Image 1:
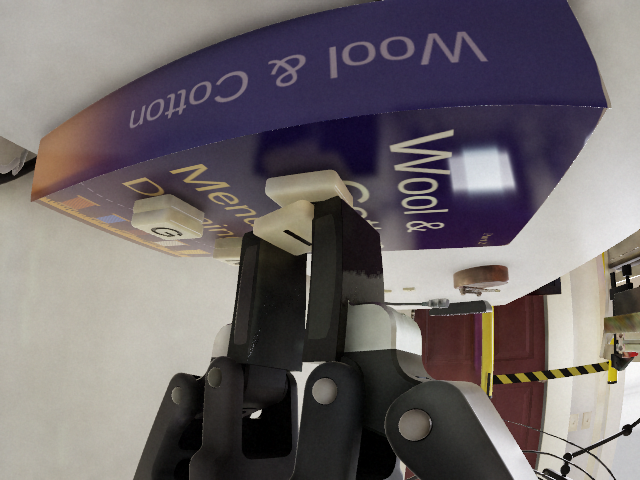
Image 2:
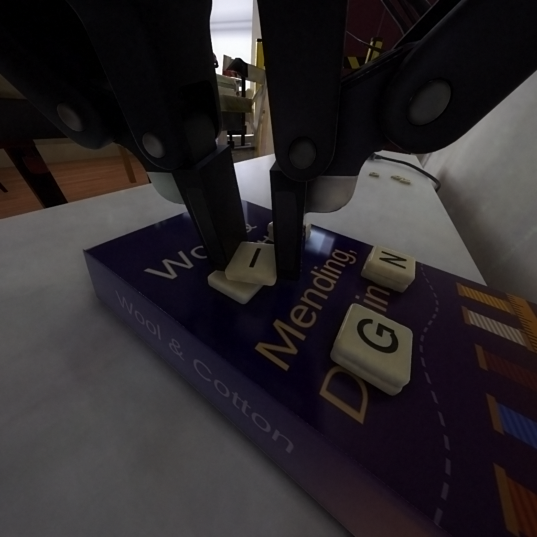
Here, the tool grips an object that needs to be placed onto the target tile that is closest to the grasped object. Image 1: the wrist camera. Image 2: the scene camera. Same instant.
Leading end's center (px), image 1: (299, 224)
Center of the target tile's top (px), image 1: (310, 203)
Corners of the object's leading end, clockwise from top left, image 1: (251, 220), (304, 197), (347, 228), (296, 244)
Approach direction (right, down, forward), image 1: [0.04, -0.96, 0.27]
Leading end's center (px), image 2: (256, 265)
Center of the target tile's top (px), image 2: (239, 273)
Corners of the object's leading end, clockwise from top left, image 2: (241, 247), (284, 252), (274, 286), (225, 279)
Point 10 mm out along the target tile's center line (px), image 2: (239, 253)
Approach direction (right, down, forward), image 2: [-0.09, 0.77, 0.63]
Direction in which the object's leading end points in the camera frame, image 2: [0.06, 0.70, 0.71]
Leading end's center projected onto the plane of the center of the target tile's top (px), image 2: (255, 272)
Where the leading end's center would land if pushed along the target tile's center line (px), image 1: (300, 211)

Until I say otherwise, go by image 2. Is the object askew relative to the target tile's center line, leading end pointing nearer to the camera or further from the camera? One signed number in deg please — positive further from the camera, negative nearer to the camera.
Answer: 5

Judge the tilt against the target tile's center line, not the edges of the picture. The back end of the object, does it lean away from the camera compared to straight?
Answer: No

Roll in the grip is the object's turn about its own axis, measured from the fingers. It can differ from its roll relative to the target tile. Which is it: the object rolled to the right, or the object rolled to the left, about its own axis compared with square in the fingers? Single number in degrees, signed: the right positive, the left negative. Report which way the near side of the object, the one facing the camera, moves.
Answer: 1

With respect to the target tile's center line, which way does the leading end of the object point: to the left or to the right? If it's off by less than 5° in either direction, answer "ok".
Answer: Right

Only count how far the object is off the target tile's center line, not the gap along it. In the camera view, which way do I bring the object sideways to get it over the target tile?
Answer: To the left

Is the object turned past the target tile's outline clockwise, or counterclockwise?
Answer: counterclockwise

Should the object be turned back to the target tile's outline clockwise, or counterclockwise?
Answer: clockwise

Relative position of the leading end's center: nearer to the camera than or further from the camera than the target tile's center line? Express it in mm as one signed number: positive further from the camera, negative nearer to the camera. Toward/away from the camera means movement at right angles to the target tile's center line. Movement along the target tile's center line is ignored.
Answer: 1

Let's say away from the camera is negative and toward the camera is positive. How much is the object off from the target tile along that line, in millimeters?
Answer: -1 mm

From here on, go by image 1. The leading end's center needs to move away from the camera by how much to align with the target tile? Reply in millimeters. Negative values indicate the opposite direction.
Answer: -6
